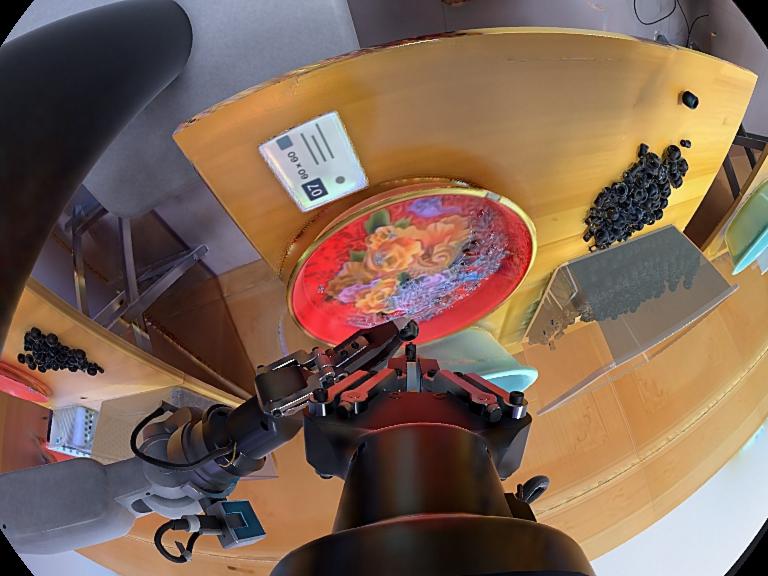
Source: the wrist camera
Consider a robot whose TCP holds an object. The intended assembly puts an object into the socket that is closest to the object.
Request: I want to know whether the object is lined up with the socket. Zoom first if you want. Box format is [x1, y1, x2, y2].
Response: [360, 310, 460, 410]
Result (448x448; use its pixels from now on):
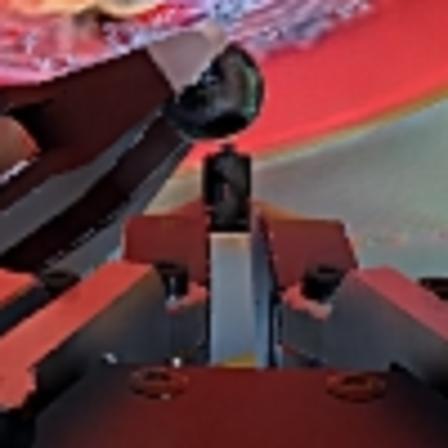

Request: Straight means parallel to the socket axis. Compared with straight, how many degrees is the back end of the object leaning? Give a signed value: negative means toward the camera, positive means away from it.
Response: +14°

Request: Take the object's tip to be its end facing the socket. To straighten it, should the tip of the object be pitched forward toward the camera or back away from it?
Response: The tip should be pitched back away from the camera.

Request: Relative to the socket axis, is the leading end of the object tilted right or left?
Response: Right

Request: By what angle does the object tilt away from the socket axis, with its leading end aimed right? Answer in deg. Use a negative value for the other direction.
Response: 17

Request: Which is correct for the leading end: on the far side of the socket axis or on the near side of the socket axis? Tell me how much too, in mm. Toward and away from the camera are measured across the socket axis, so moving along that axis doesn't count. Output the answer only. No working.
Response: 2.2 mm to the near side

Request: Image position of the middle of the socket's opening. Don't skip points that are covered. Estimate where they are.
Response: x=222, y=126

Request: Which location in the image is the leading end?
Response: x=228, y=143

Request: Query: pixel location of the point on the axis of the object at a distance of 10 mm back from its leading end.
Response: x=226, y=203

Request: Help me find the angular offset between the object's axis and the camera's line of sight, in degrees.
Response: 82

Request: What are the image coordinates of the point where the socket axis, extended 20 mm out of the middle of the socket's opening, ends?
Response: x=252, y=234

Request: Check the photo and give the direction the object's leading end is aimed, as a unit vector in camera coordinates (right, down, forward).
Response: [0.04, -0.95, 0.31]

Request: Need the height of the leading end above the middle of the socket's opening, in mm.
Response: 4.2

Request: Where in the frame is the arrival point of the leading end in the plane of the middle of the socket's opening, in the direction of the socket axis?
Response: x=221, y=121

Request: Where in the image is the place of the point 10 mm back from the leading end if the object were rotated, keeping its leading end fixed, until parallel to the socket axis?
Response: x=243, y=197
